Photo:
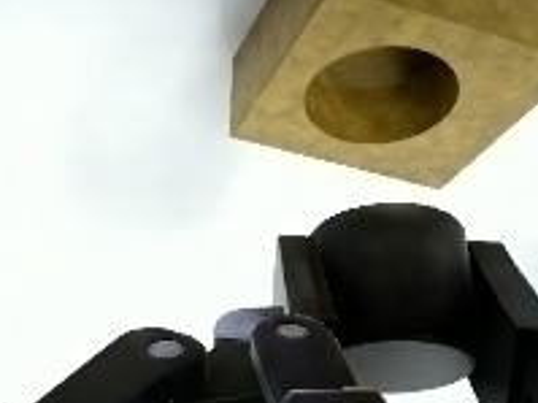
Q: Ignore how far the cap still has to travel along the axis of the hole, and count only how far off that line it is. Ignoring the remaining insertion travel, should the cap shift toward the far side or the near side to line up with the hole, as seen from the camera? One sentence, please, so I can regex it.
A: It should shift toward the near side.
